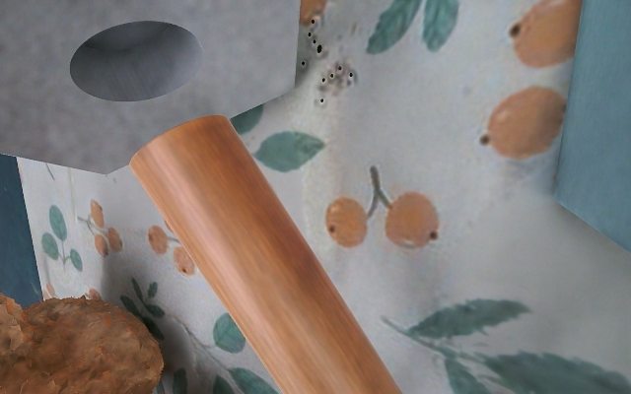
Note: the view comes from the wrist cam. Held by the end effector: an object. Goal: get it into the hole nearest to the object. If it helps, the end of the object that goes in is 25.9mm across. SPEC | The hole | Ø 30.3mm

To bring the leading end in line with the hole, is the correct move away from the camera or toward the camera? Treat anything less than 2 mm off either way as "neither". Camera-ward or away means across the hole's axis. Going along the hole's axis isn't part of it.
neither
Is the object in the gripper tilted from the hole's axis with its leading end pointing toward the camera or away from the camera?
Toward
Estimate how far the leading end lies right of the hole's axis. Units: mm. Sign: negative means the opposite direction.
0
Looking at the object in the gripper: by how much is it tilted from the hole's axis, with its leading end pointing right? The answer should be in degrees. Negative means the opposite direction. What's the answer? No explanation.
-6
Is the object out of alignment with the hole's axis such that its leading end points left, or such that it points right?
Left
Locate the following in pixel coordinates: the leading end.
(182, 142)
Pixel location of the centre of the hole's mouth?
(144, 67)
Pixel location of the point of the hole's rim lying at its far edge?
(159, 96)
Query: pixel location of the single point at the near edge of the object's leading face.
(173, 125)
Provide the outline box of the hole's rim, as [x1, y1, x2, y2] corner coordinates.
[69, 21, 203, 101]
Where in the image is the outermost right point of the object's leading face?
(227, 119)
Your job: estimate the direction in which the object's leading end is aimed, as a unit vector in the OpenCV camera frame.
[-0.52, -0.85, -0.09]
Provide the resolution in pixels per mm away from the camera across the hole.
2.6
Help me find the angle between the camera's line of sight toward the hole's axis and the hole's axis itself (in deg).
57°
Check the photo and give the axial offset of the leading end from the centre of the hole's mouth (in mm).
21 mm
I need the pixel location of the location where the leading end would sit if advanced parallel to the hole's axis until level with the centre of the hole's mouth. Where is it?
(143, 67)
